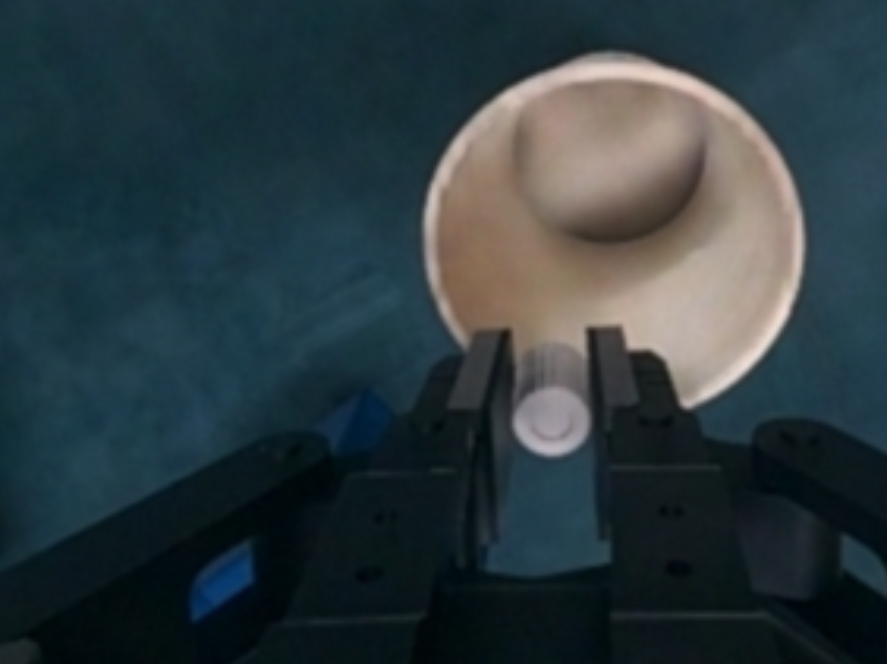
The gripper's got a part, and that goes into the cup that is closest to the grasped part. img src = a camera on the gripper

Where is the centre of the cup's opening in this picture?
[610, 254]
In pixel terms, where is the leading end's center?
[552, 374]
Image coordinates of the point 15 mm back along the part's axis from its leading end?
[551, 414]
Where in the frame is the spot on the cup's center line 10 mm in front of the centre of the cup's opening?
[612, 273]
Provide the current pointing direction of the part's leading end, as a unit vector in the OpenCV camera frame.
[0.01, -0.29, 0.96]
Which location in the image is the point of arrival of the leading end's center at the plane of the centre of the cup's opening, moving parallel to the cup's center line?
[552, 367]
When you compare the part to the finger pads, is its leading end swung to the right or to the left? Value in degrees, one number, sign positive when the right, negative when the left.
-1
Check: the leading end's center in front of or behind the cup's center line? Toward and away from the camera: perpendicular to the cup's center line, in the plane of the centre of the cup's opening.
Behind
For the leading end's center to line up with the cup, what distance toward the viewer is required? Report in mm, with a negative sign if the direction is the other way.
24.2
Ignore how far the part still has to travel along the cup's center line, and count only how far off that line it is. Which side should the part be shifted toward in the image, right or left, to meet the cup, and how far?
Right, 11.2 mm
